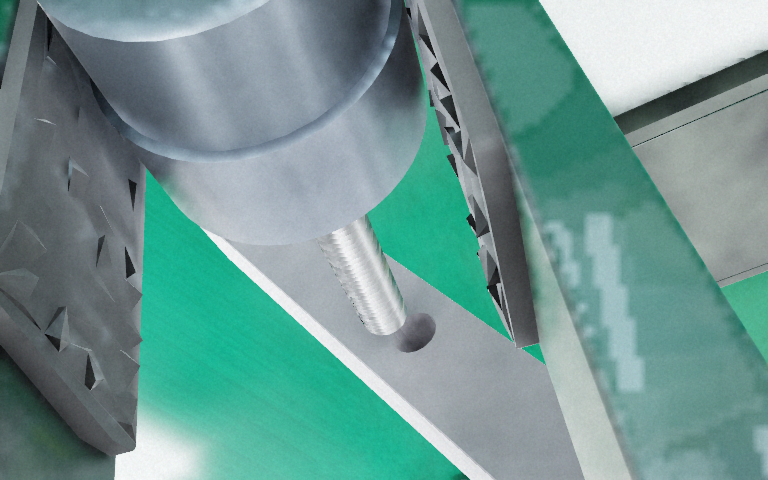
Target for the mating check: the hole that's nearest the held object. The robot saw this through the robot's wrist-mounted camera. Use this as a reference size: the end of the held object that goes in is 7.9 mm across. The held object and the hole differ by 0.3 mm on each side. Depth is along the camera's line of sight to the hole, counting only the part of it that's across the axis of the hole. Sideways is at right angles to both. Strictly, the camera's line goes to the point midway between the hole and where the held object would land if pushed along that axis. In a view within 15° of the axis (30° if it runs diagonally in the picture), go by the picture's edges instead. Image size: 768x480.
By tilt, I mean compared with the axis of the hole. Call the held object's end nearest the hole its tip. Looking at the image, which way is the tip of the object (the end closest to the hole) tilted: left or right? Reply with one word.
left
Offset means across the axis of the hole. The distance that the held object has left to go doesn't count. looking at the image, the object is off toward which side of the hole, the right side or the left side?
the left side
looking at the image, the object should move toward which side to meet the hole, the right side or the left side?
the right side
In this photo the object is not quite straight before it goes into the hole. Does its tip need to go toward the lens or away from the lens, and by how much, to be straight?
Toward the lens, 22.3°
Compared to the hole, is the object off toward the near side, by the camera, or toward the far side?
Toward the near side, 3.2 mm.
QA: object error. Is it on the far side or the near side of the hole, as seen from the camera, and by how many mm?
Near side, 3.2 mm
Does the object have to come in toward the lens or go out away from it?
out
